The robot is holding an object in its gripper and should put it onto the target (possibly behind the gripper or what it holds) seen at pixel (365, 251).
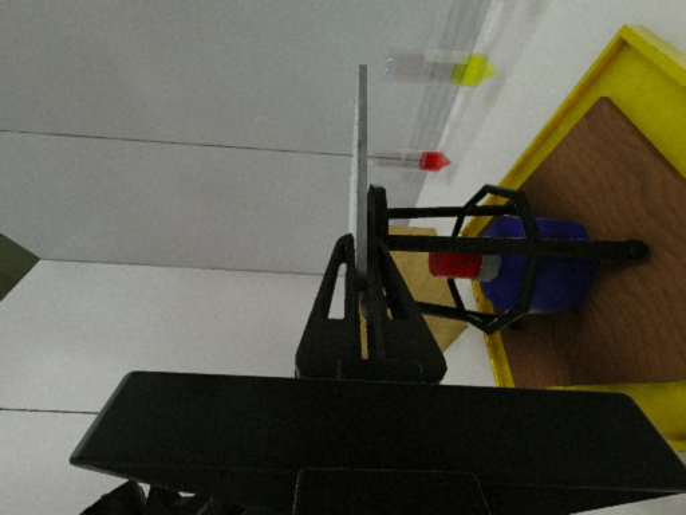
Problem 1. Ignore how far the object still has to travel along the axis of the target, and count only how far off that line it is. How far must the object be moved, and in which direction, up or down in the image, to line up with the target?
23 mm down

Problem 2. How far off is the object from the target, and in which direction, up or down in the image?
23 mm up
